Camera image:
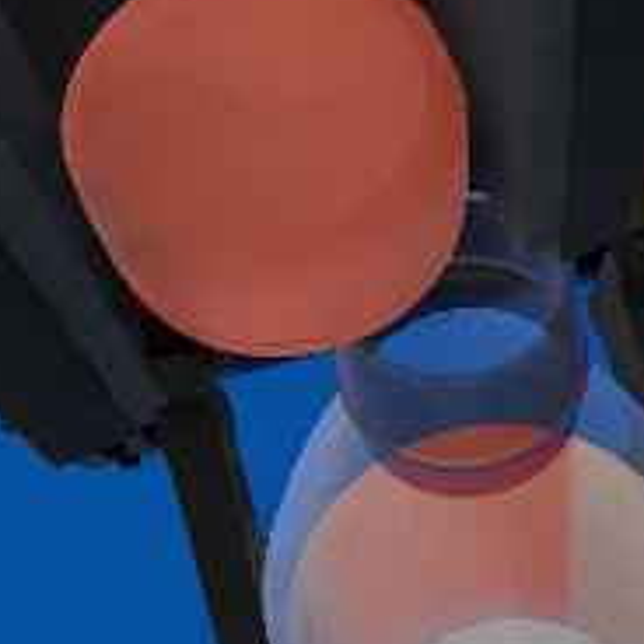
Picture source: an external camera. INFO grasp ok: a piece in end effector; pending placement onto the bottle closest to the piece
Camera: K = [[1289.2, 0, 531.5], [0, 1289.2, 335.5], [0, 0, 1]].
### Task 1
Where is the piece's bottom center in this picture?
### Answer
(289, 200)
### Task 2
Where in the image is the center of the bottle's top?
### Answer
(453, 283)
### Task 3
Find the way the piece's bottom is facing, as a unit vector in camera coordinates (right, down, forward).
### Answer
[-0.03, 0.43, 0.90]
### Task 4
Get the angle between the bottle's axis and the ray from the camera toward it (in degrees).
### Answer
38
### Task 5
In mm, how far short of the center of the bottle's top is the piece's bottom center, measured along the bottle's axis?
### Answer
24 mm
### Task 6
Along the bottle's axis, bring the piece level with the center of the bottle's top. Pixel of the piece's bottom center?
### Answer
(336, 362)
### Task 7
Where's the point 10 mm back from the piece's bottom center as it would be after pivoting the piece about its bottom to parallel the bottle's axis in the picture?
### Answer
(265, 115)
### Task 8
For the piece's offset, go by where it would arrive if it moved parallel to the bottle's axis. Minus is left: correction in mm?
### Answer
13 mm
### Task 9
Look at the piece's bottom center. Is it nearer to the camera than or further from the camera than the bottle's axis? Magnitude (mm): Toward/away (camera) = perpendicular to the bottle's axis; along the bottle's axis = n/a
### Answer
7 mm nearer
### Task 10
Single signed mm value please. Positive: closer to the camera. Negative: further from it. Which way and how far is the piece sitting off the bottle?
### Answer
7
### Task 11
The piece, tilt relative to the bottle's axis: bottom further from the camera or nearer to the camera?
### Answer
further
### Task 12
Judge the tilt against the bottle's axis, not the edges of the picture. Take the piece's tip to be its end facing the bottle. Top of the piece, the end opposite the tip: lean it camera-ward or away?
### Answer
Away
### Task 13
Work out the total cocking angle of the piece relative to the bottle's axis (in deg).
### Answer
10
